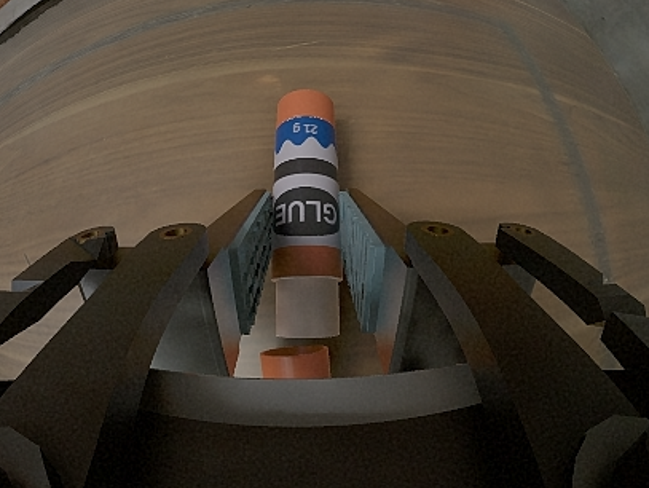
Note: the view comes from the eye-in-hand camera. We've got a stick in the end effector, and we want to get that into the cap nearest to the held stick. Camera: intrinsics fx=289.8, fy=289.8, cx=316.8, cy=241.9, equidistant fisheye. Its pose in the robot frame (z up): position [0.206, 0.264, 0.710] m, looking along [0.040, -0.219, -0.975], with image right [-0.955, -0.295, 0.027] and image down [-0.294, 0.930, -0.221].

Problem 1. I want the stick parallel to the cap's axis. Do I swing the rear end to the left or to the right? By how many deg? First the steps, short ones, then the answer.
Leading end at (307, 335)
50 mm back along its center line: (306, 204)
If it were straight, that would be at (295, 204)
The difference has a component of 10.2 px to the right
At about 2.56 px/mm, that's 10.2 / 2.56 = 4.0 mm
Its rear end leans asin(4.0 / 50) = 5° that way, so its leading end points to the left
Final answer: left, 5 degrees
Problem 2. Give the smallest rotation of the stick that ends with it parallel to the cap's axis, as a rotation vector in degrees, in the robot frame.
[-1, 0, 5]
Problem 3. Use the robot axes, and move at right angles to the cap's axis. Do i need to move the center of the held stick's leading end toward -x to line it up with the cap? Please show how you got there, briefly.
Move to the right ≈ -5.8 mm, along [-0.92, -0.39, -0.04]
Move further from the camera ≈ 5.5 mm, along [0.04, 0.02, -1.00]
x: -5.8 × -0.92 + 5.5 × 0.04 = 5.6 mm
Final answer: no
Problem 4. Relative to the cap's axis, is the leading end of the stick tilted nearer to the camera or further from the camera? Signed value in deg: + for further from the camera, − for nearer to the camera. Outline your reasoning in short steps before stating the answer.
If it were straight, the stick would be seen about 84° from end-on
It's seen about 85° from end-on
Its rear end leans 85 - 84 = 1° further from the camera, so its leading end points nearer to the camera
Final answer: -1
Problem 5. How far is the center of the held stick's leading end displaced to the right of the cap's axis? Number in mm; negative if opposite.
5.8
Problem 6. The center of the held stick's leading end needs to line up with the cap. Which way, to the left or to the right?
left
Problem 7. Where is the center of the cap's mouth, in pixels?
(293, 350)
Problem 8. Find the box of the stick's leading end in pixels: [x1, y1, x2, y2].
[276, 332, 339, 338]
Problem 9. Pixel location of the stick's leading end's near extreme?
(309, 338)
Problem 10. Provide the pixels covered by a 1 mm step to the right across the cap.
2.6
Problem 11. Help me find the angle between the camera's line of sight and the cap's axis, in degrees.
82 degrees
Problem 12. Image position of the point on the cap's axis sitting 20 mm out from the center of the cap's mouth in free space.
(288, 299)
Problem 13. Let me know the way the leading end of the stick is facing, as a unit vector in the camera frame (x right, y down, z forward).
[0.02, 0.97, -0.23]
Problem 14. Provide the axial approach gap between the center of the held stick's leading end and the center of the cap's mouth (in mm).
6.0 mm
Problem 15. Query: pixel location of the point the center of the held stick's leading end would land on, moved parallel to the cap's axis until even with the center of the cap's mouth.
(309, 351)
